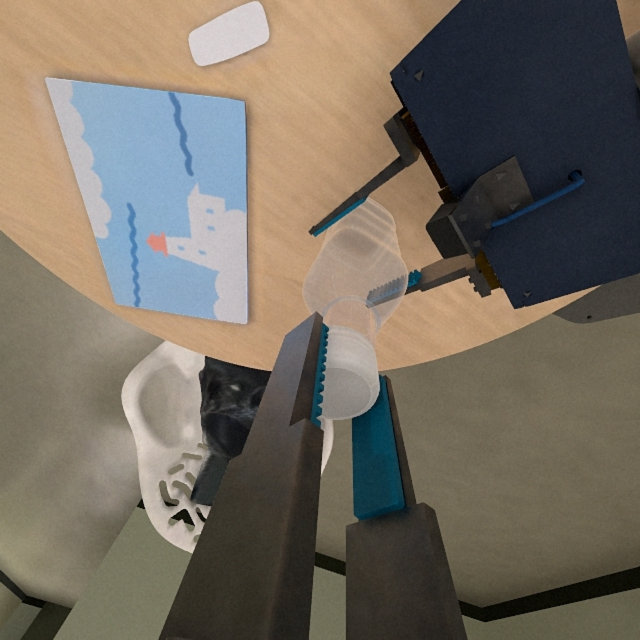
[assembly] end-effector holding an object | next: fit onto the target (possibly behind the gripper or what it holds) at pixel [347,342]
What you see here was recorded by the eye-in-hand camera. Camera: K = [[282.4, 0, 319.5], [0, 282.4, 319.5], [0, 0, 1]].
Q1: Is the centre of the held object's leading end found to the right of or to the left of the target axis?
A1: Left
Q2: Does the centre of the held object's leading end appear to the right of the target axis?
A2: No
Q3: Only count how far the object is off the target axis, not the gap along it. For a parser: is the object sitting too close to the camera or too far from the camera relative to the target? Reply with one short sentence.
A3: It is too close to the camera.
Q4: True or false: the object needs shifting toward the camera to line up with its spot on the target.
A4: False
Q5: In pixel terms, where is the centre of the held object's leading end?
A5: (335, 354)
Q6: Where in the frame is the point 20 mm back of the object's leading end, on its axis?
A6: (333, 390)
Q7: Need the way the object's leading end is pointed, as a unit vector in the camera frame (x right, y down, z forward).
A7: [0.07, -0.56, 0.83]
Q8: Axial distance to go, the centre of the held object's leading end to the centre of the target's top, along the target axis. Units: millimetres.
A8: 18.4 mm
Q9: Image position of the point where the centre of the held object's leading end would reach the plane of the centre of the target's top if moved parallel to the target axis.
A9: (339, 329)
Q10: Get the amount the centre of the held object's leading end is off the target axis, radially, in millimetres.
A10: 8.4 mm
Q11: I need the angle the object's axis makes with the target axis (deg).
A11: 4°
